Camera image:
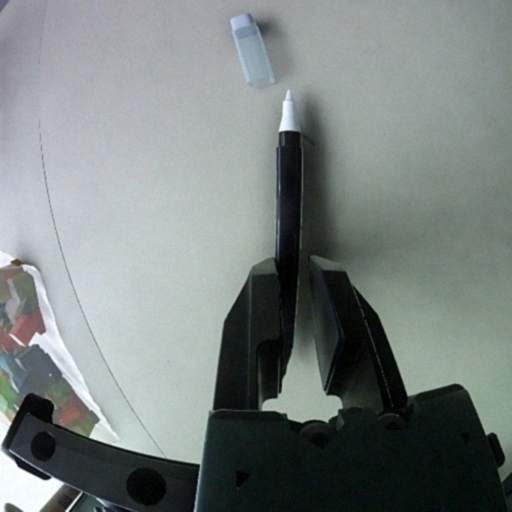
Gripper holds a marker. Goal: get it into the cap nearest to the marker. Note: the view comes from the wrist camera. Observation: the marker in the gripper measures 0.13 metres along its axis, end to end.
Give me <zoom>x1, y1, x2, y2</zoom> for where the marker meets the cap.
<zoom>210, 20, 350, 160</zoom>
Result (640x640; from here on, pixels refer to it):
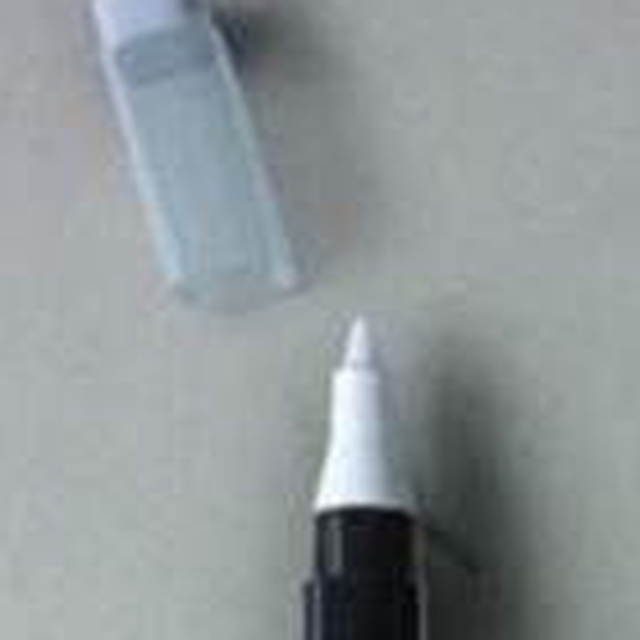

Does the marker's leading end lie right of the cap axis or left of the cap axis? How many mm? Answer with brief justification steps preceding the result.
Leading end at (363, 317), cap at (234, 286)
Gap along the axis ≈ 6.5 mm
Pushed straight in, it lands at (343, 250)
Its miss has a component of 114.2 px right
Scale that way ≈ 11.86 px/mm
Offset = 114.2 / 11.86 = 9.6 mm
Final answer: right, 9.6 mm

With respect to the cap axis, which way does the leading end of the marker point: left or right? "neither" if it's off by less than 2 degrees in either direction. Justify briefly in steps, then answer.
Leading end at (363, 317)
20 mm back along its center line: (365, 544)
If it were straight, that would be at (423, 539)
The difference has a component of 57.9 px left
At about 12.29 px/mm, that's 57.9 / 12.29 = 4.7 mm
Its back end leans asin(4.7 / 20) = 14° that way, so its leading end points right
Final answer: right
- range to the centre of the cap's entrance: 11.0 cm
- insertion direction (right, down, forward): [-0.23, -0.94, -0.25]
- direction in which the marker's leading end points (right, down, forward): [0.00, -0.96, -0.29]
